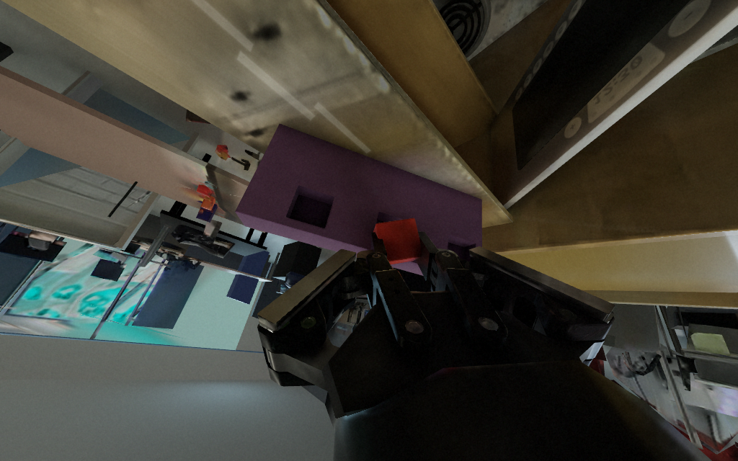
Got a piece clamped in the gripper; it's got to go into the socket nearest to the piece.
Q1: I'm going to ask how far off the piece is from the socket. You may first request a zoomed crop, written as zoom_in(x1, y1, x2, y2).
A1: zoom_in(310, 190, 450, 330)
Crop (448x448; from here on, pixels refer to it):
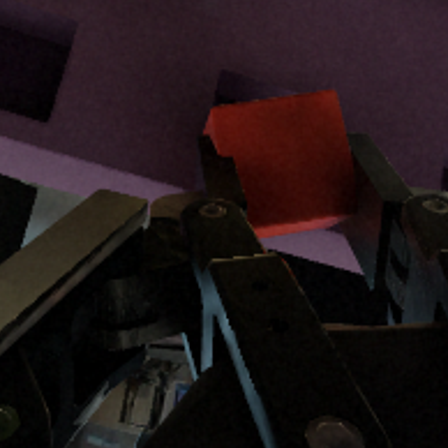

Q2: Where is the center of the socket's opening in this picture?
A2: (263, 133)

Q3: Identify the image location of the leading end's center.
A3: (264, 181)

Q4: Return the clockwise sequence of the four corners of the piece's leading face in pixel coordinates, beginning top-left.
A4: (199, 137), (307, 121), (331, 227), (219, 246)

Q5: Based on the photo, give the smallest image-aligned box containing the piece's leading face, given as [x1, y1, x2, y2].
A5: [199, 121, 331, 246]

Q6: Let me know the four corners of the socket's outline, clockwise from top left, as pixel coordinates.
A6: (220, 67), (321, 100), (307, 200), (199, 168)

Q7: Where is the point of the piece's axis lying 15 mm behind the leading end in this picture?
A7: (275, 170)

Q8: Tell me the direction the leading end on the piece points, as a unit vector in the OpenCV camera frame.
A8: [-0.06, 0.26, 0.96]

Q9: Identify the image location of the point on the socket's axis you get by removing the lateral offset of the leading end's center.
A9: (272, 125)

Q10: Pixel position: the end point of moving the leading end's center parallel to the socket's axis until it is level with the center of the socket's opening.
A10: (255, 188)

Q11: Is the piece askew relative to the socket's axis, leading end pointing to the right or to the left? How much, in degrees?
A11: 13° right

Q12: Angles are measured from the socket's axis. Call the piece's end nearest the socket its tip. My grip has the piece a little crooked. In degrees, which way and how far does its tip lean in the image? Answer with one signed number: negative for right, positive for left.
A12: -13°

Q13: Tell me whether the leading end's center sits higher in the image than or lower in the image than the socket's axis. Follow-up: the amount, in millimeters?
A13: 16.2 mm lower

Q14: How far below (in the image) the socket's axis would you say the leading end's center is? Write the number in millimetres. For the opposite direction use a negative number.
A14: 16.2

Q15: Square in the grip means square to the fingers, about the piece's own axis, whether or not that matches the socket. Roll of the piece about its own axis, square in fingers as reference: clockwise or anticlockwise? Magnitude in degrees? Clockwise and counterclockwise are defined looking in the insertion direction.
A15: 8° anticlockwise

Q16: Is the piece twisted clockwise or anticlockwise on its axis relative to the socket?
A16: anticlockwise

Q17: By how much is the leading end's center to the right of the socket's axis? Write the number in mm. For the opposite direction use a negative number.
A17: -2.9

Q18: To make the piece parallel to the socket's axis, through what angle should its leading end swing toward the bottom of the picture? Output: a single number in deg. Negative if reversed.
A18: 5

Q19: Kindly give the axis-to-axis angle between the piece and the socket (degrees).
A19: 14
